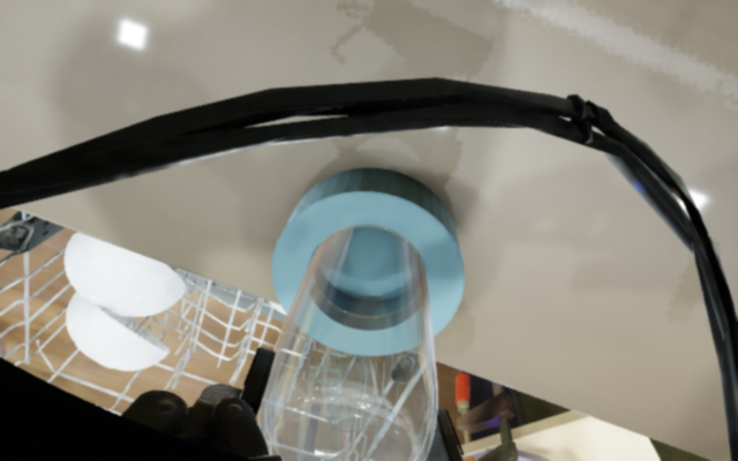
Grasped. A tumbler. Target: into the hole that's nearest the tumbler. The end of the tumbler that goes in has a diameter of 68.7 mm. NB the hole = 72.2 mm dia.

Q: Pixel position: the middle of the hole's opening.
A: [366, 281]
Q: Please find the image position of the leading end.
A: [367, 273]
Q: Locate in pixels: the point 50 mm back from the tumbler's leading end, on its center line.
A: [359, 333]
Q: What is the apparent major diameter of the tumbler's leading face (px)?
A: 114 px
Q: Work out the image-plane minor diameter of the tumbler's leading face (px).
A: 93 px
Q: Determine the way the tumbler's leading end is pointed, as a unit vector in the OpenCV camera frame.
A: [0.08, -0.49, 0.87]
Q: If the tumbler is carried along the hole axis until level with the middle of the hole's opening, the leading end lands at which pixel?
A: [368, 270]
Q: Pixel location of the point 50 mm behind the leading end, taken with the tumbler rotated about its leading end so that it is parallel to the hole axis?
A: [359, 329]
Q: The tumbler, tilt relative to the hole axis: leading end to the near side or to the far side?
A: Near side
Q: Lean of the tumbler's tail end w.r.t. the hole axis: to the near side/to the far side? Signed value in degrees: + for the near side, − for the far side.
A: -3
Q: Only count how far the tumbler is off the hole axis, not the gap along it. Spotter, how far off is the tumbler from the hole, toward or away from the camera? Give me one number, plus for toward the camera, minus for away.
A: +8 mm
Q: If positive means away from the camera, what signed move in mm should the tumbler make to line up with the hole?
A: +8 mm
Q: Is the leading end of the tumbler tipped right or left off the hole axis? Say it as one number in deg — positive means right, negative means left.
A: -1
